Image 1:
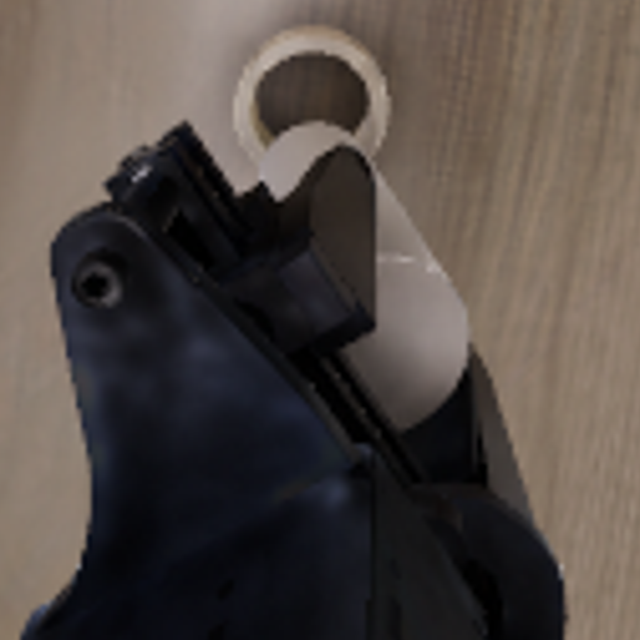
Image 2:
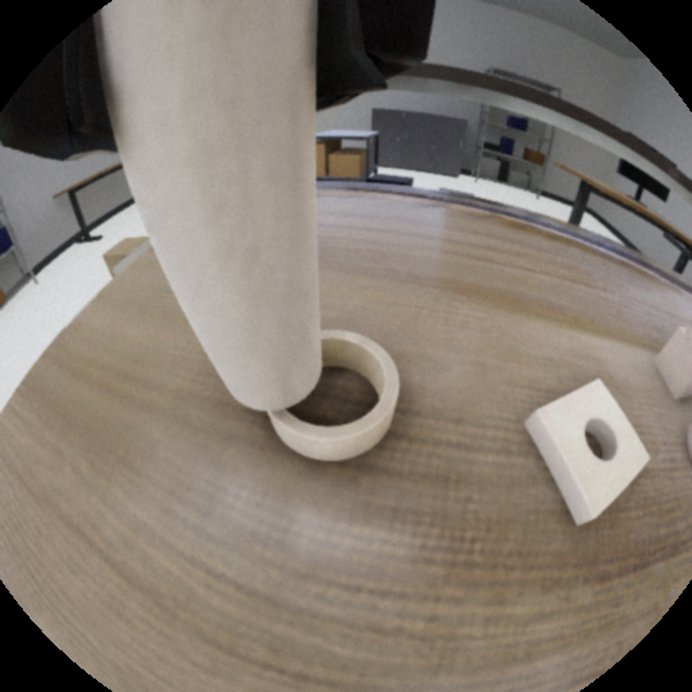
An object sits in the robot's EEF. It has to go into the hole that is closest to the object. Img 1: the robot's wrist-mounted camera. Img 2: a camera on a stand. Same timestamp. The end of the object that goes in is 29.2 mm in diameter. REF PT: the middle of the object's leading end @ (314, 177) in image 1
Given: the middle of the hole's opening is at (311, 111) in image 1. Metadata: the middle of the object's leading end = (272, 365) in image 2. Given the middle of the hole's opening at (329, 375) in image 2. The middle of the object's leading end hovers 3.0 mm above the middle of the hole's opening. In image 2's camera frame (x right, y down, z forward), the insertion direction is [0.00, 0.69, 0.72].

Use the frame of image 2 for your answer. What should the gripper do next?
Swing the object's rear end 7.7° away from the camera, pivoting on its leading end. Shift the object 16.0 mm right and 5.2 mm towards the camera. Then push it straight in.
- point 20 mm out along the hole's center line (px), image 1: (310, 134)
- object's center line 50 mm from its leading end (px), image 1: (342, 249)
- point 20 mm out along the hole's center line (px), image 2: (326, 324)
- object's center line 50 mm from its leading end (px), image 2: (231, 203)
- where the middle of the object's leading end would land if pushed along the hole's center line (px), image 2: (274, 372)
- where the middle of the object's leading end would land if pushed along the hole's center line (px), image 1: (314, 173)
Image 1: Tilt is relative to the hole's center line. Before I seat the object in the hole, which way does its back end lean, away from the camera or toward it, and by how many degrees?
Toward the camera, by 3.4 degrees.
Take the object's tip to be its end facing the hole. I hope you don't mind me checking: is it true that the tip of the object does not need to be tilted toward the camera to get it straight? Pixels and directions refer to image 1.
No
